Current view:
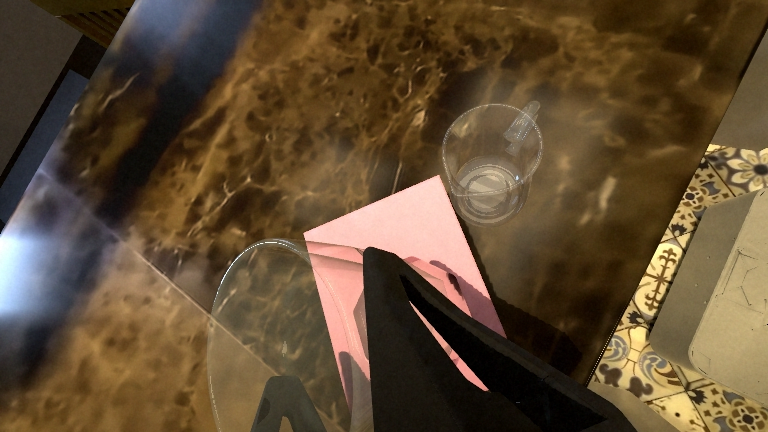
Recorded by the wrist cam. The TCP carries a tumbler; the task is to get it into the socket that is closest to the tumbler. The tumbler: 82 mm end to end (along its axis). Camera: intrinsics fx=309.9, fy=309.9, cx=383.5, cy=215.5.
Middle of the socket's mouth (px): (409, 317)
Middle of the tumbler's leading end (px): (404, 320)
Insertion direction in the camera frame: [0.30, 0.19, 0.94]
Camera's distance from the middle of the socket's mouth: 19.9 cm
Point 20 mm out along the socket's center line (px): (401, 322)
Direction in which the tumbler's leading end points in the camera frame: [0.60, 0.10, 0.79]
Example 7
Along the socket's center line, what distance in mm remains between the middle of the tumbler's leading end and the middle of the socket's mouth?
Hard to tell when looking along the axis: about 18 to 39 mm. A side view would help.
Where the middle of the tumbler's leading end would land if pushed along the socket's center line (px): (415, 314)
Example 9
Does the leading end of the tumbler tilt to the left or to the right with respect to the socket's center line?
Right
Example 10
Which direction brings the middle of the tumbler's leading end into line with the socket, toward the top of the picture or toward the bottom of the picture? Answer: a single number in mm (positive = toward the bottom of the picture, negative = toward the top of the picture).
+2.1
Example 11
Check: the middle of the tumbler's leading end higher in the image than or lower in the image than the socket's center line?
Higher
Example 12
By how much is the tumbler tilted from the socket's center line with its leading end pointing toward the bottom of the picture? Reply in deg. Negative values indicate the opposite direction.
-3
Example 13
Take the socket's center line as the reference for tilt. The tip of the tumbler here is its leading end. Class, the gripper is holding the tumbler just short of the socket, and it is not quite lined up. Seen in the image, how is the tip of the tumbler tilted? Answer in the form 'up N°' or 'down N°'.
up 3°
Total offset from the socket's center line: 4.0 mm
